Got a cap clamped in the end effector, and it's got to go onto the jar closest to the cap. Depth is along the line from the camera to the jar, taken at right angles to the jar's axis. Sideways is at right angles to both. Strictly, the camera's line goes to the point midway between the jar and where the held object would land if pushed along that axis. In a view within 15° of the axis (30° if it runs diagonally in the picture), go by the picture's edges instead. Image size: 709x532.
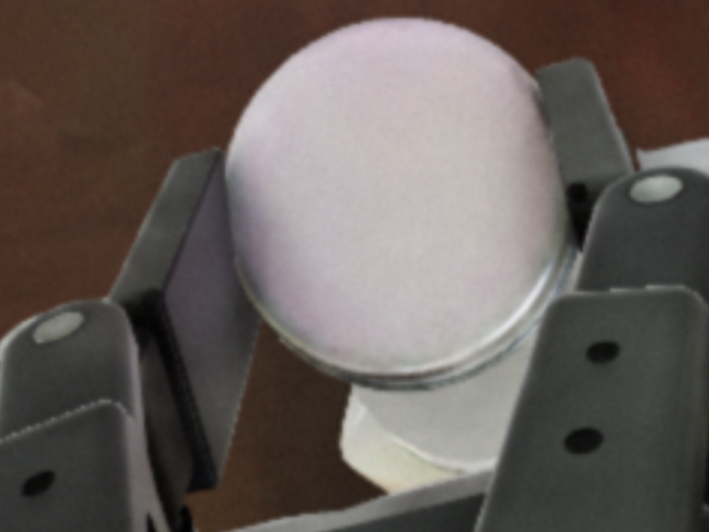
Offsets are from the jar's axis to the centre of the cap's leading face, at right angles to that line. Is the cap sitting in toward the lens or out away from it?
out
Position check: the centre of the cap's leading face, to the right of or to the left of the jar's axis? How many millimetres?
left, 0.4 mm
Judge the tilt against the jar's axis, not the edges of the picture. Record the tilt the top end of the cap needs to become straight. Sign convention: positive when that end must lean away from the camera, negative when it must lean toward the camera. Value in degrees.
6.6°
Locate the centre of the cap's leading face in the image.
(405, 203)
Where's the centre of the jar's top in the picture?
(470, 310)
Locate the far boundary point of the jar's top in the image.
(404, 195)
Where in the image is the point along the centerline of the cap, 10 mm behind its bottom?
(392, 185)
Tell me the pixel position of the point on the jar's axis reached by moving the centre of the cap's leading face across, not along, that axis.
(438, 254)
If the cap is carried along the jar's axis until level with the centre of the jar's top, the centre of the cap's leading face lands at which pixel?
(440, 264)
